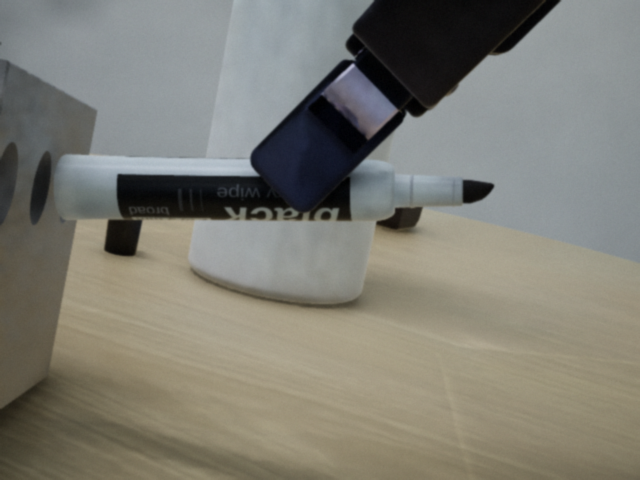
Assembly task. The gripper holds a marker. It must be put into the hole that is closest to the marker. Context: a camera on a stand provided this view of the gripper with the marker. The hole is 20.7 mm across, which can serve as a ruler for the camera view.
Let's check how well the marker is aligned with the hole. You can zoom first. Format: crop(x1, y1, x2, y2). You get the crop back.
crop(0, 0, 360, 360)
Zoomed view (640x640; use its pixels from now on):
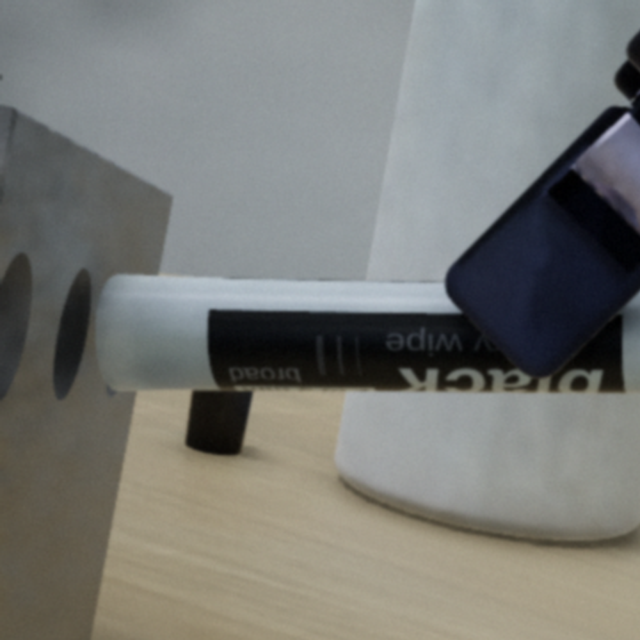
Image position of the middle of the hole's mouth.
(72, 334)
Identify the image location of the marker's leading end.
(115, 332)
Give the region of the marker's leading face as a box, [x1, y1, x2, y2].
[94, 274, 134, 390]
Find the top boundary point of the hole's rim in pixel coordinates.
(85, 268)
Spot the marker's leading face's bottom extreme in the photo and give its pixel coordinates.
(113, 391)
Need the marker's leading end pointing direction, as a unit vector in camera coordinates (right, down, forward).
[-0.99, -0.02, 0.13]
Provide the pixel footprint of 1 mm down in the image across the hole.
6.5
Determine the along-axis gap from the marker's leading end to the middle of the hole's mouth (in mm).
4.6 mm
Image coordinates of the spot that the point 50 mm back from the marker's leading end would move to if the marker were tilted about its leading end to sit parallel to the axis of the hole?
(425, 392)
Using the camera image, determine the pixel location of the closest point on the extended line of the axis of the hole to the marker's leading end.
(102, 340)
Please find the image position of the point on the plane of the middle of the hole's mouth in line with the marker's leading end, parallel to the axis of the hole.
(86, 327)
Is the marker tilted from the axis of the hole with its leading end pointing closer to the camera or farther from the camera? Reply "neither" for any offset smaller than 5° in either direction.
farther
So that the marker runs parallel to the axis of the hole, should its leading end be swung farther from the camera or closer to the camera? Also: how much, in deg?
closer, 10°
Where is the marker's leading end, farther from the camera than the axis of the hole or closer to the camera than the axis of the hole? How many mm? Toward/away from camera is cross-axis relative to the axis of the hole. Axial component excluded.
farther, 8.9 mm
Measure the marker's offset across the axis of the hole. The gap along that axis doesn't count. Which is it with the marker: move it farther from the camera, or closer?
Move it closer to the camera, 8.9 mm.
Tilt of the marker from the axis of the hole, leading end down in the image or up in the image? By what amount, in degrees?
down, 10°
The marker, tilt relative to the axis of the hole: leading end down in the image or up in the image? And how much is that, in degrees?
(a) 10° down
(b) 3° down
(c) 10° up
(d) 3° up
a
